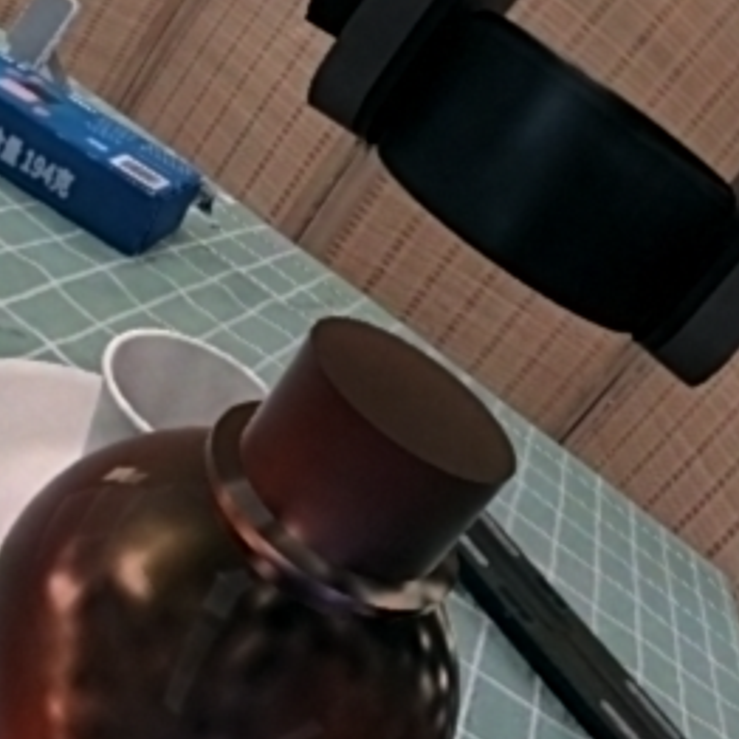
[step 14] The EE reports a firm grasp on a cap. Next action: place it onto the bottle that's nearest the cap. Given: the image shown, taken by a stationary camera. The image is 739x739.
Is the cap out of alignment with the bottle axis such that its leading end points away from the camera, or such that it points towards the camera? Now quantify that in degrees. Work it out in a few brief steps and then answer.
If it were straight, the cap would be seen about 82° from end-on
It's seen about 79° from end-on
Its back end leans 82 - 79 = 3° towards the camera, so its leading end points away from the camera
=> Away, 3 degrees
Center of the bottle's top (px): [418, 394]
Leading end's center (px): [510, 232]
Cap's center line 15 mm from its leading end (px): [605, 108]
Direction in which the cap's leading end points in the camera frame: [-0.58, 0.69, 0.43]
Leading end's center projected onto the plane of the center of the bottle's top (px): [402, 373]
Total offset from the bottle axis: 3.4 mm
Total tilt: 4 degrees
